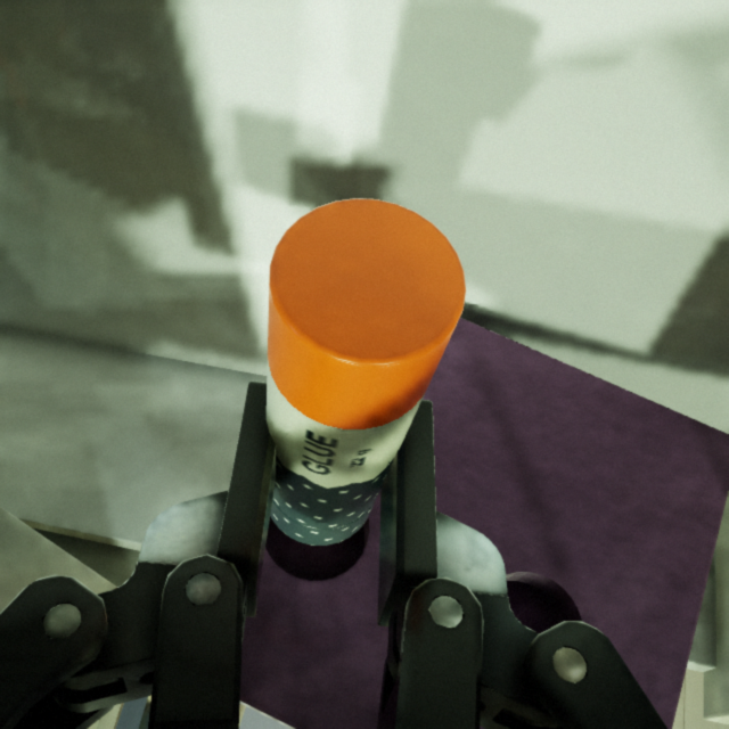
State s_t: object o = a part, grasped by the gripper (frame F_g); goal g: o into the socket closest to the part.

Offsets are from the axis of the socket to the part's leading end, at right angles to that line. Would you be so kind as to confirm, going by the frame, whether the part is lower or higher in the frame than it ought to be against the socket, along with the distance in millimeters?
Higher, 3.8 mm

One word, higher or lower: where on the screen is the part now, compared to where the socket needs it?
higher
